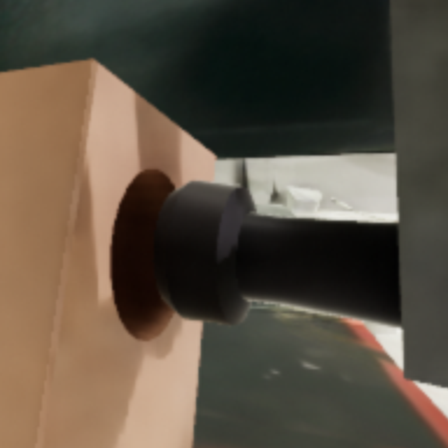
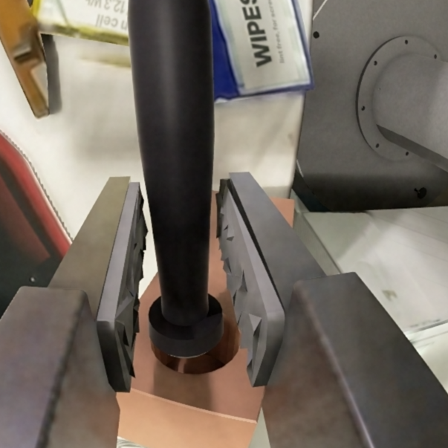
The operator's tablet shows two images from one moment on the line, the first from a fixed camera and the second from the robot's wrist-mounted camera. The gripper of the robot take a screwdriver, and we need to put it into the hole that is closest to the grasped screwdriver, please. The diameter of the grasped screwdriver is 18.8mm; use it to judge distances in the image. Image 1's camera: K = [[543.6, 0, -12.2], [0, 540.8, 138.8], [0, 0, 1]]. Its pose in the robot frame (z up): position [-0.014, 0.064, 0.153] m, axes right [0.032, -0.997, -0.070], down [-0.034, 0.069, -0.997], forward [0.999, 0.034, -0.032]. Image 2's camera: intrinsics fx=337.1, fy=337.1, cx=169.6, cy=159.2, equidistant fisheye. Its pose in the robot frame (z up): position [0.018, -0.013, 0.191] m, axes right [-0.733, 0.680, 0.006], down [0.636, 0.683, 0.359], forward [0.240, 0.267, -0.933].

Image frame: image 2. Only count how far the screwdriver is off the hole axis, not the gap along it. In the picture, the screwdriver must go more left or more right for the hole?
More right

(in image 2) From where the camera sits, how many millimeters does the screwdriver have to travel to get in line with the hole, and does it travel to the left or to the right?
2 mm, to the right

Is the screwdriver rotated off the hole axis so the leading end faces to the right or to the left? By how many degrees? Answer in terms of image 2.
Right, 1°

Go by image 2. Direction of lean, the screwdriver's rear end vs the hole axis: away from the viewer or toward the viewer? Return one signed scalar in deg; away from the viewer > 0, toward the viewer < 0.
1

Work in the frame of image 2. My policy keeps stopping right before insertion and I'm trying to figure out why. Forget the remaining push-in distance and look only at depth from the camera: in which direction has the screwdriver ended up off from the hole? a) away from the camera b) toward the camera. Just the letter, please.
b

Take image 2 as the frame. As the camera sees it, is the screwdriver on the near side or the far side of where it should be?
the near side

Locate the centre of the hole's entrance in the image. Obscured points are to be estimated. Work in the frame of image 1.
[152, 253]

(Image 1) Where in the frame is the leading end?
[177, 246]

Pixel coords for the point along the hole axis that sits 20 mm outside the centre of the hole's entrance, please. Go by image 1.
[317, 272]

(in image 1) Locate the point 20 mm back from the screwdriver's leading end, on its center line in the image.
[347, 268]

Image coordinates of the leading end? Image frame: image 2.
[186, 334]

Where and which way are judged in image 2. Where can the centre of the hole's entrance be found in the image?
[195, 337]

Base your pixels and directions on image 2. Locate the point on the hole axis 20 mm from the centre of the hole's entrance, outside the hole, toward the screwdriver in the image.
[195, 283]

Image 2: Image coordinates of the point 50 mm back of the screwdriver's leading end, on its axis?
[176, 146]

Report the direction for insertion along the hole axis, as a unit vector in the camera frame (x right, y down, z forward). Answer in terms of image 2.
[0.05, 0.93, 0.36]

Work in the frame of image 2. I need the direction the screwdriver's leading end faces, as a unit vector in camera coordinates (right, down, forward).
[0.06, 0.94, 0.33]

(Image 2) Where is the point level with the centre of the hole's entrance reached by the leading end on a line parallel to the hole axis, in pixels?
[186, 340]

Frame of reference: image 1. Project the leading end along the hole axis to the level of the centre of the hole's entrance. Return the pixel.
[159, 245]
